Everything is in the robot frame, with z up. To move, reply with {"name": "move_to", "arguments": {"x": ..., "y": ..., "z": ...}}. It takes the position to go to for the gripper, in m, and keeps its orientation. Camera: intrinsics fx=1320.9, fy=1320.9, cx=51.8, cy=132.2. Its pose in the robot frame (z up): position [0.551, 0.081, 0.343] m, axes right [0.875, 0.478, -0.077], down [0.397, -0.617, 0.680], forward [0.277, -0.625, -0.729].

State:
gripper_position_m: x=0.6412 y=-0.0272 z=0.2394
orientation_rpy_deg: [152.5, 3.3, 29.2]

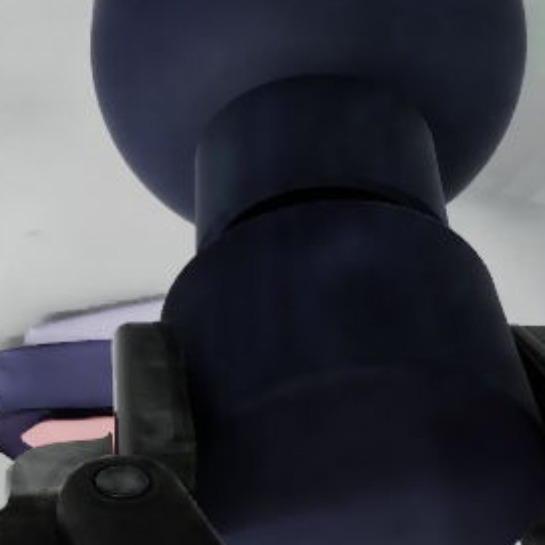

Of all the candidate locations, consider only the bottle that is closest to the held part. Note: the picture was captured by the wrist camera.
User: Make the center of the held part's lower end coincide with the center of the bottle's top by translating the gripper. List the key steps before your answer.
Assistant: Now at x=0.6412 y=-0.0272 z=0.2394
Move by x=0.0075 y=-0.0083 z=-0.0191
x: 0.6412 + 0.0075 = 0.6487
y: -0.0272 - 0.0083 = -0.0355
z: 0.2394 - 0.0191 = 0.2203
=> {"name": "move_to", "arguments": {"x": 0.6487, "y": -0.0355, "z": 0.2203}}

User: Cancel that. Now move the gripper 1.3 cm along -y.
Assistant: {"name": "move_to", "arguments": {"x": 0.6412, "y": -0.0402, "z": 0.2394}}
